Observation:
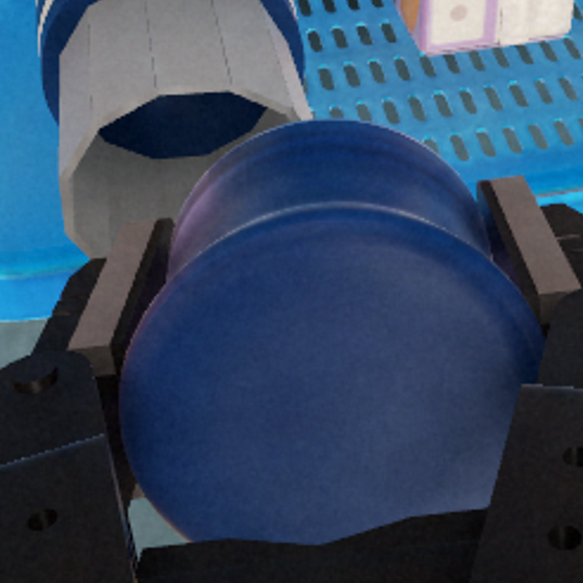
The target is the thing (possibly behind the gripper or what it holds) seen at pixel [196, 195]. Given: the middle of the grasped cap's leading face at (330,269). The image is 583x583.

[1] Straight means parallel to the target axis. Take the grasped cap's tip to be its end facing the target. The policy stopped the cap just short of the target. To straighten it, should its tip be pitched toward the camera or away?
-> Its tip should be pitched toward the camera.

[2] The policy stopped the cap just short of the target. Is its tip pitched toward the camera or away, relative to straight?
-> Its tip is pitched away from the camera.

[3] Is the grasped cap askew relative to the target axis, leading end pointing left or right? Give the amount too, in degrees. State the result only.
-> Right, 7°

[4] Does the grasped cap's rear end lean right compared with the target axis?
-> No

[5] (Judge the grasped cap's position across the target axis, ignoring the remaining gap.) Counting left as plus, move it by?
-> 16.9 mm

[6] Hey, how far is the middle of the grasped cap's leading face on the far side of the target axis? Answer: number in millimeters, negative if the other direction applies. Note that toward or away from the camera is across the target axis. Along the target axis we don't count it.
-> 7.1

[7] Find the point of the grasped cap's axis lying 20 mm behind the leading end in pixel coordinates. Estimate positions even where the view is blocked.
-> (335,341)

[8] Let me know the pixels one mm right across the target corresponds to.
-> 6.7

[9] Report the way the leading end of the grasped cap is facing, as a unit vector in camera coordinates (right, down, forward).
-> [-0.06, -0.32, 0.95]

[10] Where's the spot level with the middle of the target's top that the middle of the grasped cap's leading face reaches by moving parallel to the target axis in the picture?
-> (311,204)

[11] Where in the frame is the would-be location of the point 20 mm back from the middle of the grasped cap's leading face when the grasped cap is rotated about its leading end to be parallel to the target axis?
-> (361,372)
